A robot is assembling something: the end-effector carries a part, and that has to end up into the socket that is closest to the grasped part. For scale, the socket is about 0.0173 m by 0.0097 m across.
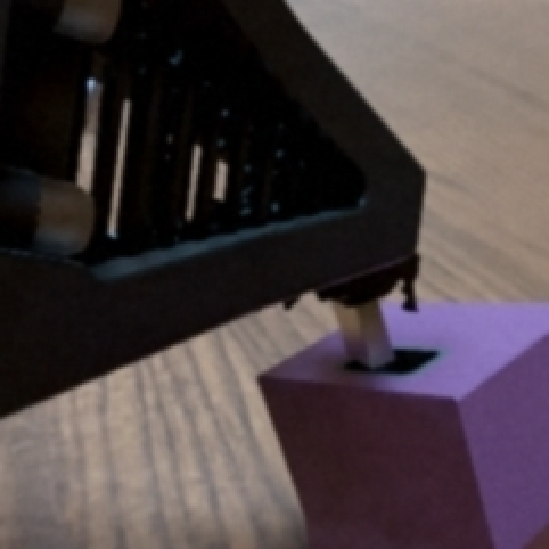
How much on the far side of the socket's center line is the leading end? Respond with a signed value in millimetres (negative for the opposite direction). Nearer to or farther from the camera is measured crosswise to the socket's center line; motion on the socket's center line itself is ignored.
+0.7
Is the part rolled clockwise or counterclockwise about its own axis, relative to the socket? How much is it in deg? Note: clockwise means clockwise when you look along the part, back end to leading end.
clockwise, 22°
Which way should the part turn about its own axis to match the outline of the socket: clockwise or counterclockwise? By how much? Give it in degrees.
counterclockwise, 22°
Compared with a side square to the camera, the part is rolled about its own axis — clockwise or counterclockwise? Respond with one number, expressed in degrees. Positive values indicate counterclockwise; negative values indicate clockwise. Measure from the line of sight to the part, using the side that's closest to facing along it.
+18
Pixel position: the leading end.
x=370, y=356
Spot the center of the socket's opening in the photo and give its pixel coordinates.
x=390, y=360
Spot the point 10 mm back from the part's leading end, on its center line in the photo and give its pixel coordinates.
x=355, y=303
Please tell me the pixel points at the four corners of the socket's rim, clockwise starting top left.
x=338, y=369, x=374, y=346, x=445, y=351, x=408, y=375
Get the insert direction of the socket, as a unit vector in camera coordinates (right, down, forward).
[0.25, 0.91, 0.35]
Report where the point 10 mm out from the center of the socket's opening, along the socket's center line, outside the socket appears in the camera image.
x=375, y=307
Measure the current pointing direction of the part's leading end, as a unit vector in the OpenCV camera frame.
[0.25, 0.91, 0.34]
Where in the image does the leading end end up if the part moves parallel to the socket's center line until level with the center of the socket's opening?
x=372, y=363
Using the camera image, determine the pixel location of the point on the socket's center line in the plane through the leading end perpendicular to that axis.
x=388, y=352
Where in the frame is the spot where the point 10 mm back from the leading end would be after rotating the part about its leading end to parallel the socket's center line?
x=355, y=303
